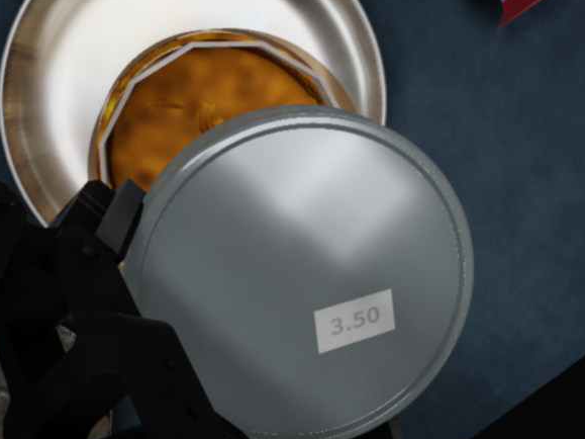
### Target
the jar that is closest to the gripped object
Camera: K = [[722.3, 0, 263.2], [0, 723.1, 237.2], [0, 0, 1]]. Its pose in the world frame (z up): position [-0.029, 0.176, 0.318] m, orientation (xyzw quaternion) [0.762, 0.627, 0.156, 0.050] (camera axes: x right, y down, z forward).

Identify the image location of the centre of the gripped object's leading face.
[295, 275]

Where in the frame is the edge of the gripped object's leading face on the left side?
[123, 285]

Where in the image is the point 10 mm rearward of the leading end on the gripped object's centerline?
[304, 288]

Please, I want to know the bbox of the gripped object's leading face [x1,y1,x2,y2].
[124, 103, 454, 426]

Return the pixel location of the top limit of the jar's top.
[229, 38]

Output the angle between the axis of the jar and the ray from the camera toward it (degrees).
13.3

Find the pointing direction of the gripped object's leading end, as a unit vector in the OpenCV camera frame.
[-0.18, -0.26, 0.95]

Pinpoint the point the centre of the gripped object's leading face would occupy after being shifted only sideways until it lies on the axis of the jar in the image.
[253, 206]

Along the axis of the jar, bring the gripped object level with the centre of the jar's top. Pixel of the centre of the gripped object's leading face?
[266, 231]

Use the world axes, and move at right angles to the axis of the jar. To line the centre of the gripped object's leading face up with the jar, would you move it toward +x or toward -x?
-x

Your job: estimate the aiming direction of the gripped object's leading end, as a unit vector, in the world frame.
[0.01, 0.00, -1.00]

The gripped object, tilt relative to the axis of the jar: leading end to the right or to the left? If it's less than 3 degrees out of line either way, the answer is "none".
none

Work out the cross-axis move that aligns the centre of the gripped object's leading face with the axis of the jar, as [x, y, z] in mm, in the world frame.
[-19.8, -7.4, 0.0]

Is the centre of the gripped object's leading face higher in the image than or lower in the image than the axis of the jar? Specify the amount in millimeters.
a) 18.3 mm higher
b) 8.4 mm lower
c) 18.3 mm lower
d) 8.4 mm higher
c

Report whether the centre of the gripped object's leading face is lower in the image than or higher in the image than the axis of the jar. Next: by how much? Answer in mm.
18.3 mm lower

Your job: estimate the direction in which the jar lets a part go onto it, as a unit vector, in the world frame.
[0.00, 0.00, -1.00]
